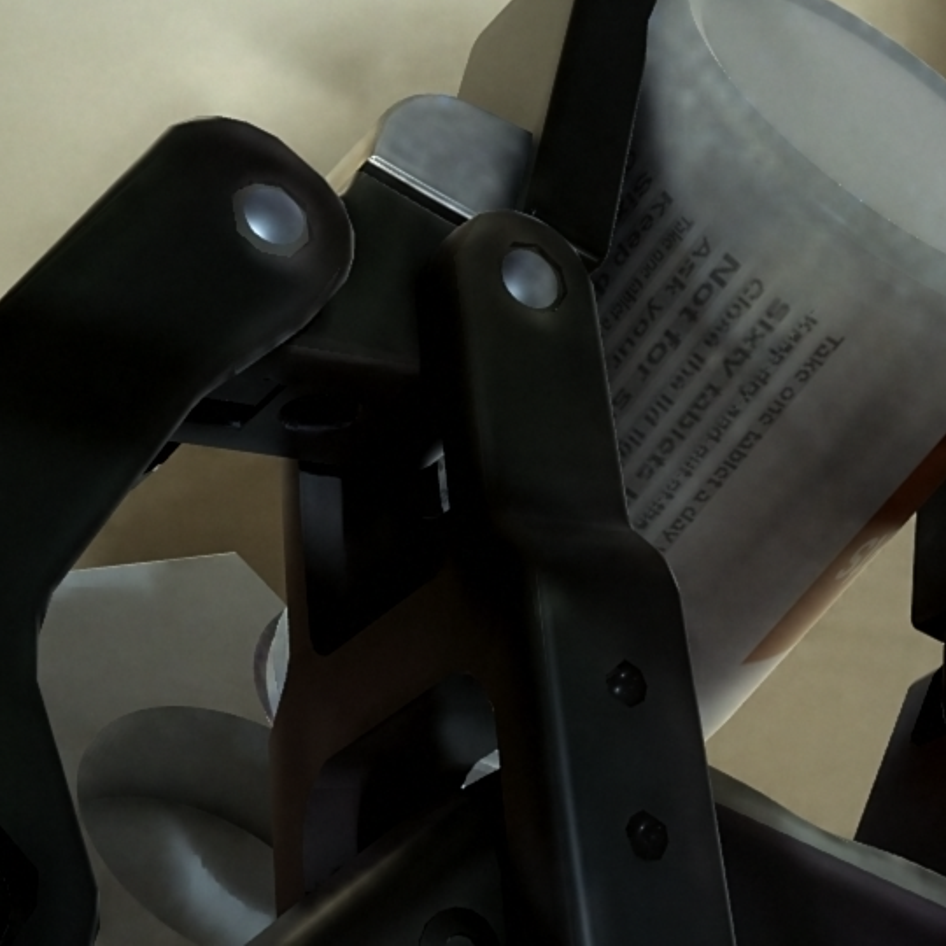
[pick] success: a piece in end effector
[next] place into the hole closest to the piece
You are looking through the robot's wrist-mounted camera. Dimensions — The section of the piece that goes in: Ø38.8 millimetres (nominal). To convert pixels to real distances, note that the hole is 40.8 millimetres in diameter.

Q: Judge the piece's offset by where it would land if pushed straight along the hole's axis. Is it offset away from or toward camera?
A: Away

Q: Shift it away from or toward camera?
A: Toward

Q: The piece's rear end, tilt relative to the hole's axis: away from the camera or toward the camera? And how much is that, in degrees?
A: Toward, 12.5°

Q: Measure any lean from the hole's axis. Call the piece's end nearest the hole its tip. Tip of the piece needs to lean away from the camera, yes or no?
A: No

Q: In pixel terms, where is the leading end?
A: (412, 718)

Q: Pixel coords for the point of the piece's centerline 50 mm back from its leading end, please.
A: (661, 403)

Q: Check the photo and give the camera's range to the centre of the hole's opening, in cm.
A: 21.7 cm

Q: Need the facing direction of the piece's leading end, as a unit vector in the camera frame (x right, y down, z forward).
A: [-0.56, 0.72, 0.41]

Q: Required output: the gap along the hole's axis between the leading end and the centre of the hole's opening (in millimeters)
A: 20.7 mm

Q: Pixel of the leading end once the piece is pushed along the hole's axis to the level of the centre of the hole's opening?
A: (319, 861)

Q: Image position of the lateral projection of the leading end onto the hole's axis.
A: (345, 688)
